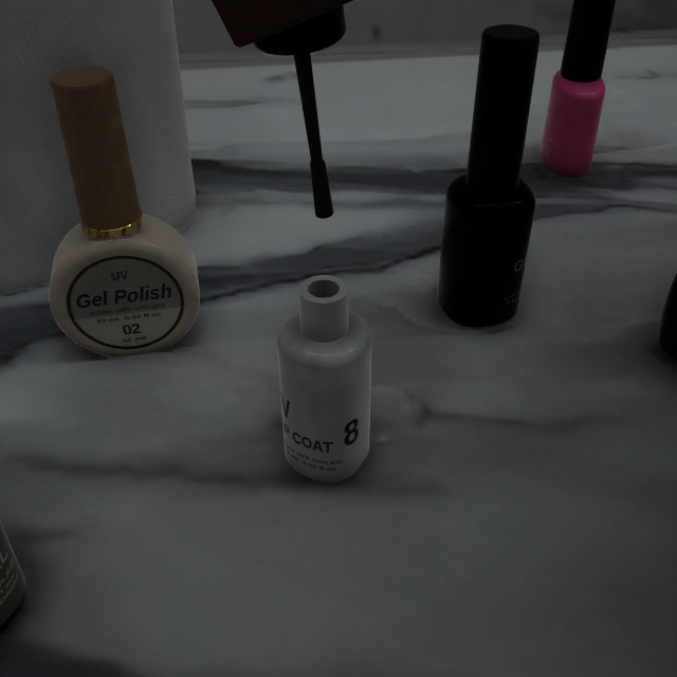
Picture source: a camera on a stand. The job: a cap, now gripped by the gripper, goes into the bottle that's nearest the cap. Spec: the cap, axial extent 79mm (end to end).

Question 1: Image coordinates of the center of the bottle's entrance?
[323, 288]

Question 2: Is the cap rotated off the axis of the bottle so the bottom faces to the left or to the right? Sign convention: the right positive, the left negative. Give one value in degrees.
6

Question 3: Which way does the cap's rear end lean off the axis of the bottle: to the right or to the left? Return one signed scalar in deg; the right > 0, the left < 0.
-6

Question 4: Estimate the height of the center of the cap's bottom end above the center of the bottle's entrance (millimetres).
18.0

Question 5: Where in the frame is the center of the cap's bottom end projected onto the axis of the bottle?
[321, 218]

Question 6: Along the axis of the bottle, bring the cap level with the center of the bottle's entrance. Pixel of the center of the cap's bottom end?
[325, 283]

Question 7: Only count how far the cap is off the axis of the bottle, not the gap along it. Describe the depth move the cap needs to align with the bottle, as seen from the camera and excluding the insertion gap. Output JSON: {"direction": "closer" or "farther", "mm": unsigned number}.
{"direction": "closer", "mm": 2.0}

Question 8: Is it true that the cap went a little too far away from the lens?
Yes

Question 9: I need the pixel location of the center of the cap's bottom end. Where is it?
[324, 213]

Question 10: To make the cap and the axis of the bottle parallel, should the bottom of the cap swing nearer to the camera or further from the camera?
Nearer

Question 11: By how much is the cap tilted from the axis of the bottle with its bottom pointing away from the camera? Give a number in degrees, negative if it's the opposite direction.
4

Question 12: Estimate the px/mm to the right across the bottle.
4.5

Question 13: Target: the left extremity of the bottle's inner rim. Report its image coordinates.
[307, 289]

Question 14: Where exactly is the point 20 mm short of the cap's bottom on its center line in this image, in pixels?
[312, 126]

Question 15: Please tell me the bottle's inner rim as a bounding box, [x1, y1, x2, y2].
[307, 279, 339, 297]
